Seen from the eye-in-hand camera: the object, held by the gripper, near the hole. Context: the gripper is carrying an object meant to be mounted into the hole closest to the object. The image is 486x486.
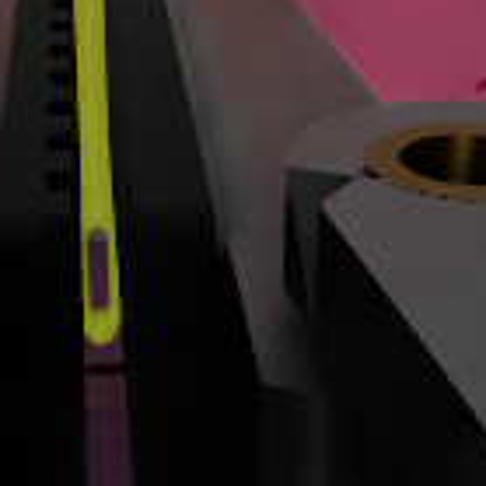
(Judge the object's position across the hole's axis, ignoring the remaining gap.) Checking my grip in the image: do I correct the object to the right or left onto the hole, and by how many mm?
Right, 0.8 mm

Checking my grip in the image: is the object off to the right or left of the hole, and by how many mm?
Left, 0.8 mm

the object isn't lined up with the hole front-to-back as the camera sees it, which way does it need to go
back, away from the camera

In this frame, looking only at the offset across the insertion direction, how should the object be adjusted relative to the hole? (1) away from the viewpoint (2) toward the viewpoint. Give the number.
1

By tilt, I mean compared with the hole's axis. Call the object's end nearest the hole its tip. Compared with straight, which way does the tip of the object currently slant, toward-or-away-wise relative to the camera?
Away from the camera
